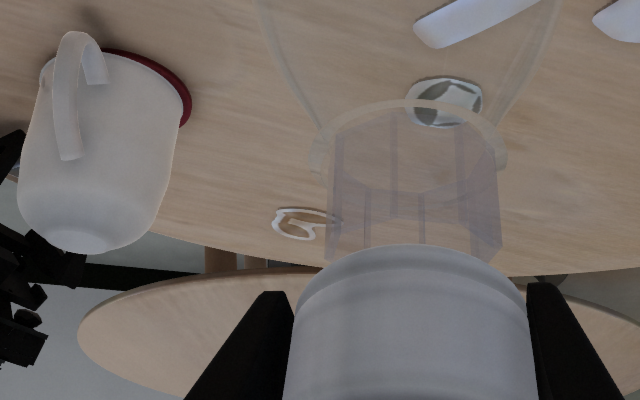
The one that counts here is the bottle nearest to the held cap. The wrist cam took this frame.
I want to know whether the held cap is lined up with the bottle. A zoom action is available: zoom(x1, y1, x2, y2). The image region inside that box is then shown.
zoom(250, 40, 610, 400)
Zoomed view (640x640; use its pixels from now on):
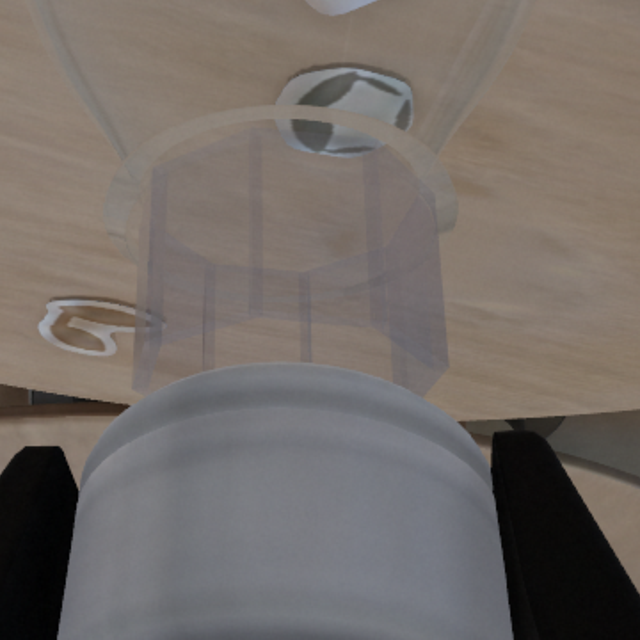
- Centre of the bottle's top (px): (284, 379)
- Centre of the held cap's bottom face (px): (284, 474)
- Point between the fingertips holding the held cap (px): (277, 484)
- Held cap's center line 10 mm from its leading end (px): (284, 586)
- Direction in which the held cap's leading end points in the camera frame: [0.09, -0.73, 0.68]
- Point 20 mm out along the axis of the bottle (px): (287, 615)
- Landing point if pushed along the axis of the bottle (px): (282, 370)
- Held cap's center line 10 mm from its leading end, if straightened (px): (285, 599)

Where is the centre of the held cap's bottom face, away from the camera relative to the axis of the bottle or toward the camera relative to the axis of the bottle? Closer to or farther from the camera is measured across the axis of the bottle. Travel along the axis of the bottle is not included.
Toward

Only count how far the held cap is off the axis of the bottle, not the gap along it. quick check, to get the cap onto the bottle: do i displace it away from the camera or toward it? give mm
away from the camera, 1.8 mm

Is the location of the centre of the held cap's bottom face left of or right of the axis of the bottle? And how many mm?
Left, 0.1 mm

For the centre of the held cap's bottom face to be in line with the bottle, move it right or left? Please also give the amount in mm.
Right, 0.1 mm

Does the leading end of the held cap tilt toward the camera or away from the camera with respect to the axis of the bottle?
Away

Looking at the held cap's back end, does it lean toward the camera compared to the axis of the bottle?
Yes
